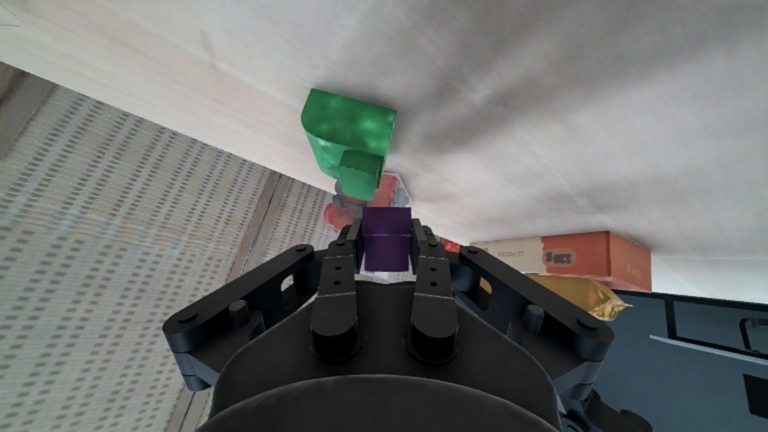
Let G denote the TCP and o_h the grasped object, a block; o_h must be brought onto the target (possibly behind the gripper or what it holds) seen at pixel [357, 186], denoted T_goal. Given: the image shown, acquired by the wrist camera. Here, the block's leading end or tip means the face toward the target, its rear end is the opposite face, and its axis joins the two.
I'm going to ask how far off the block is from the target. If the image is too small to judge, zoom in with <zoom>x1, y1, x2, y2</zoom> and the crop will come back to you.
<zoom>280, 110, 460, 290</zoom>
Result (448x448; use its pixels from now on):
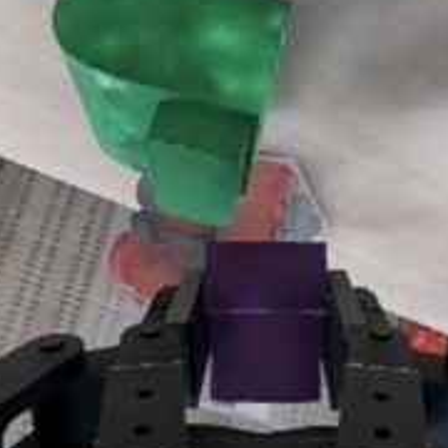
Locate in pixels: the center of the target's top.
(191, 190)
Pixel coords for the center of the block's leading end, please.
(265, 262)
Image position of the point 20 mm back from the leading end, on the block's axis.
(265, 329)
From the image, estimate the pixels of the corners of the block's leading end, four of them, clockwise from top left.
(204, 240), (327, 241), (308, 278), (223, 277)
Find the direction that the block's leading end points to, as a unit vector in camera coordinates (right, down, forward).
[0.01, -0.99, 0.17]
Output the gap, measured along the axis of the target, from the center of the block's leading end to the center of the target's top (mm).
18
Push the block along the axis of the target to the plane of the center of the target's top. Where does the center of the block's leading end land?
(278, 210)
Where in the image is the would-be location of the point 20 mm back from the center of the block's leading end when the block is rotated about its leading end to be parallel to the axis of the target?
(250, 326)
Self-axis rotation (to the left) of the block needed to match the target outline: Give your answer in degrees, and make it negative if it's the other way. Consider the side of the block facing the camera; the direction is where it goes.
-5.1
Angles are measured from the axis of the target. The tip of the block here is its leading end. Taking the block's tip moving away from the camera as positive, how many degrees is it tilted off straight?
-4.7°
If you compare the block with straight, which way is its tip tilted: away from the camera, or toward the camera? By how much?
Toward the camera, 4.7 degrees
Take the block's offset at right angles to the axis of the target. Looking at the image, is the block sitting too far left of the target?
No
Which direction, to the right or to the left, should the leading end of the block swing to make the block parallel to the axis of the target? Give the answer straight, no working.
Right
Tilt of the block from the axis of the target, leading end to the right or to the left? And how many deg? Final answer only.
13.6° left
